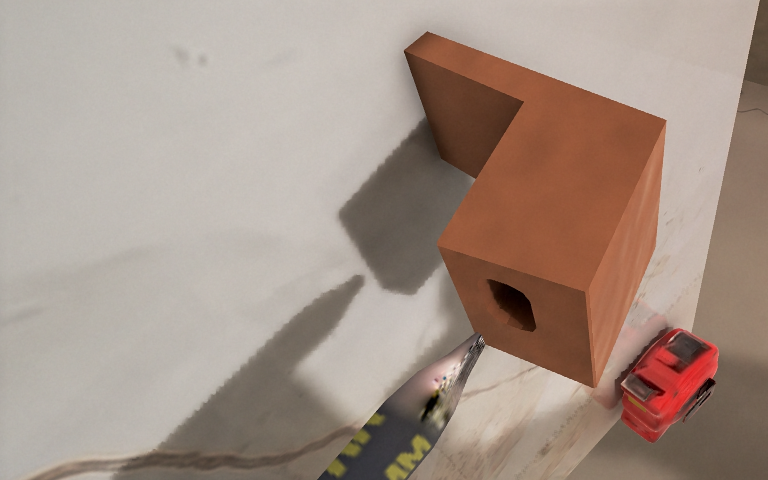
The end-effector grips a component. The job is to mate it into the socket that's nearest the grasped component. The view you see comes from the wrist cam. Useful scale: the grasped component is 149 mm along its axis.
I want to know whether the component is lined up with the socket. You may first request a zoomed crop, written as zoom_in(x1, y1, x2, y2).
zoom_in(370, 190, 660, 480)
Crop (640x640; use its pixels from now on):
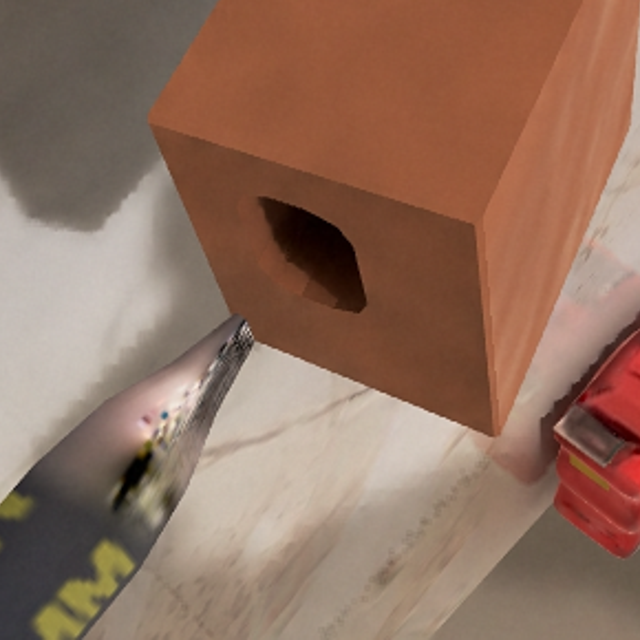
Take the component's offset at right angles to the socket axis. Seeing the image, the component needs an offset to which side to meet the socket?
The right
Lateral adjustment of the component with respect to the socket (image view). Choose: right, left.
Right
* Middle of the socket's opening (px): (302, 256)
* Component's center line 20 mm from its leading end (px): (77, 527)
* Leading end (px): (245, 327)
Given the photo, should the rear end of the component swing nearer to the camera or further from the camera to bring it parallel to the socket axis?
Nearer
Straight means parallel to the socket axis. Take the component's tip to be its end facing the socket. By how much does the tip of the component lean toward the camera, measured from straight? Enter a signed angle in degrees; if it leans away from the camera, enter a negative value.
4°
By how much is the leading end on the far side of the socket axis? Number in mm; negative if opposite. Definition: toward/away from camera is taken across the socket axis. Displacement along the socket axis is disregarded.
8.4
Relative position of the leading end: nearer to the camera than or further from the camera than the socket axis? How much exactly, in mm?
Further, 8.4 mm
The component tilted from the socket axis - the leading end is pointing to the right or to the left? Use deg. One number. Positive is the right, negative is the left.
11
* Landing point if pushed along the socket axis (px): (268, 284)
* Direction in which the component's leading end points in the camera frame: [0.67, -0.69, 0.26]
